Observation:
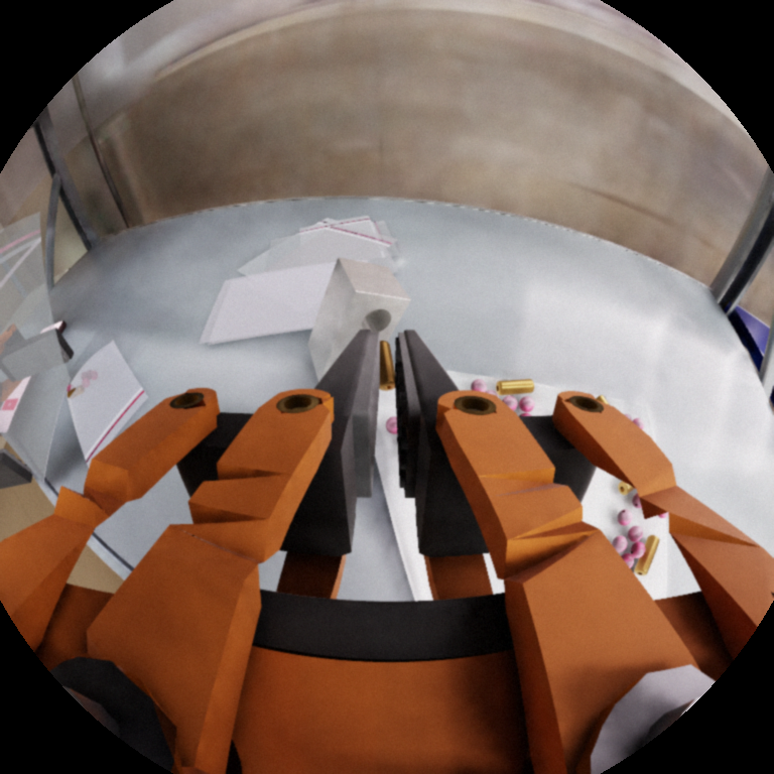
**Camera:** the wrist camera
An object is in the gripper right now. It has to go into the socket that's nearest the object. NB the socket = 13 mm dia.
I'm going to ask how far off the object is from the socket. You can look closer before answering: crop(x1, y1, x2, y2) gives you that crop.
crop(300, 270, 430, 400)
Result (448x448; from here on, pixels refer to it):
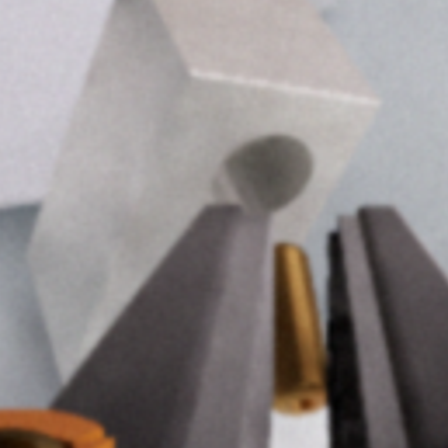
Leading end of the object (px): [277, 257]
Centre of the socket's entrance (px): [263, 177]
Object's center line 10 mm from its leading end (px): [289, 330]
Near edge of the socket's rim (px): [245, 142]
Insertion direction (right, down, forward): [-0.35, -0.77, 0.53]
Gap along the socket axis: 9.5 mm
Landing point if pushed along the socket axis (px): [250, 204]
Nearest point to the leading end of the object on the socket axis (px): [290, 229]

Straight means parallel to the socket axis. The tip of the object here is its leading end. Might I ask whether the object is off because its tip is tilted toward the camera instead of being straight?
Yes

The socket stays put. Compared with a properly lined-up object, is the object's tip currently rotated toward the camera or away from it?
The tip is rotated 5° toward the camera.

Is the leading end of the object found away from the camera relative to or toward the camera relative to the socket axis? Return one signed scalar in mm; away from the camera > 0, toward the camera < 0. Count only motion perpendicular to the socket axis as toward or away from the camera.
3.3

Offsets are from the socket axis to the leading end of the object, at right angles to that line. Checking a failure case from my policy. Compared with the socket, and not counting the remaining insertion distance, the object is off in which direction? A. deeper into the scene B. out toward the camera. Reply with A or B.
A

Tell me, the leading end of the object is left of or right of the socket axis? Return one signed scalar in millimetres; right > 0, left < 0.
-2.9

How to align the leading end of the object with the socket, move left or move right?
Right
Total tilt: 15 deg
